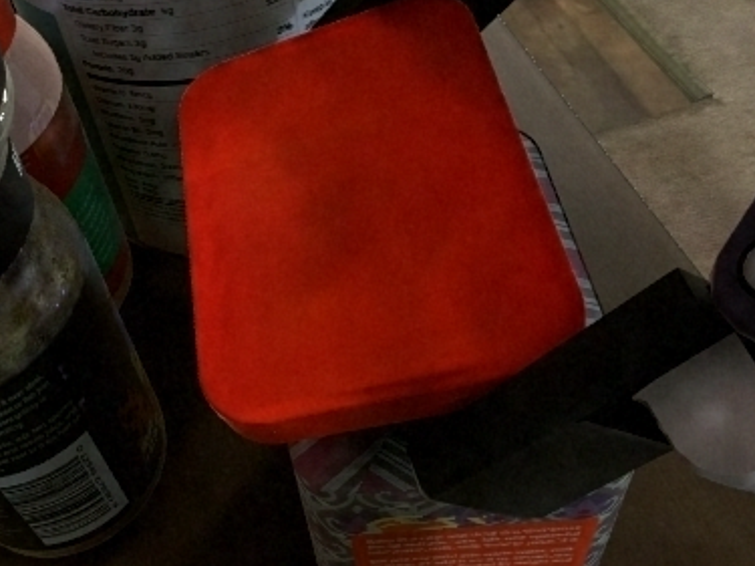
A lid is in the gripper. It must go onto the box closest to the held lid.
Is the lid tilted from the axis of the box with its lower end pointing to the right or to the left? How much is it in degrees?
9 degrees right

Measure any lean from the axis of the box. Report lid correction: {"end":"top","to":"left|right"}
{"end":"top","to":"right"}

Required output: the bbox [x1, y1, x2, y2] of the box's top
[254, 115, 672, 504]

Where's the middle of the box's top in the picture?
(423, 287)

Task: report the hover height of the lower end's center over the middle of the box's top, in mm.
16.6

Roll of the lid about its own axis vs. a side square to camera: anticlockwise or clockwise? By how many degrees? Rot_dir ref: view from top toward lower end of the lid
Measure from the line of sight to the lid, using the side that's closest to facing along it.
7 degrees clockwise

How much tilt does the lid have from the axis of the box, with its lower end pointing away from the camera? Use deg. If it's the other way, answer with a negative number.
5

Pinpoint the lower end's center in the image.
(354, 214)

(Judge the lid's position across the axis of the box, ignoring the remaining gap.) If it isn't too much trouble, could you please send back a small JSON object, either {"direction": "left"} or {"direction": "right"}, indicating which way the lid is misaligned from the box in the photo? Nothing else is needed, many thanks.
{"direction": "left"}

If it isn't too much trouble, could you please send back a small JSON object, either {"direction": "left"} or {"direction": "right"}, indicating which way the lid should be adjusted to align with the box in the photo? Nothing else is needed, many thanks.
{"direction": "right"}

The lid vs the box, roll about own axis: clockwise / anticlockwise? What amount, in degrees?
0 degrees

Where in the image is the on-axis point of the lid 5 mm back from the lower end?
(346, 193)
